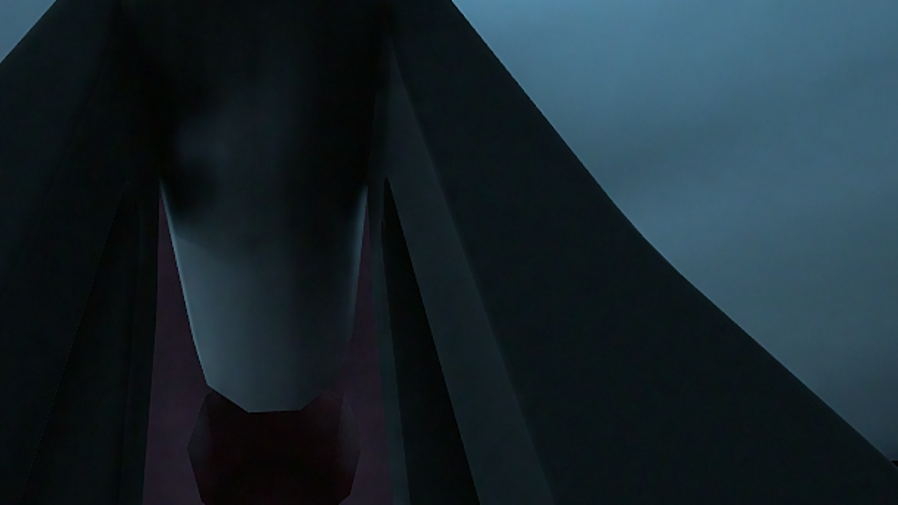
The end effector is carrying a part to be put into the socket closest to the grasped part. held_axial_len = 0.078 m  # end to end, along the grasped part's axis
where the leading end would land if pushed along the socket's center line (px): (273, 416)
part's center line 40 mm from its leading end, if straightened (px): (273, 103)
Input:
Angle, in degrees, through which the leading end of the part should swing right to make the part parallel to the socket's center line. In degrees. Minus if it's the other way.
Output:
-0.7
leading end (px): (273, 336)
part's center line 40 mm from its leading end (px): (266, 106)
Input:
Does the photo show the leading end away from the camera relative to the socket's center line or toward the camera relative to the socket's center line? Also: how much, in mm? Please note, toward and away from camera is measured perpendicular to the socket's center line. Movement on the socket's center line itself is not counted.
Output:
away, 3.3 mm
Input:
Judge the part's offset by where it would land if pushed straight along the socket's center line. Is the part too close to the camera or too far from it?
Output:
Too far
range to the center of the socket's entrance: 12.5 cm
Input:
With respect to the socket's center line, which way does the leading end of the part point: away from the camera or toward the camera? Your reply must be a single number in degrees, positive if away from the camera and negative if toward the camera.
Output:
+0.4
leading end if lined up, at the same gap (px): (276, 367)
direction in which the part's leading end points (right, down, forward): [-0.06, 0.60, 0.80]
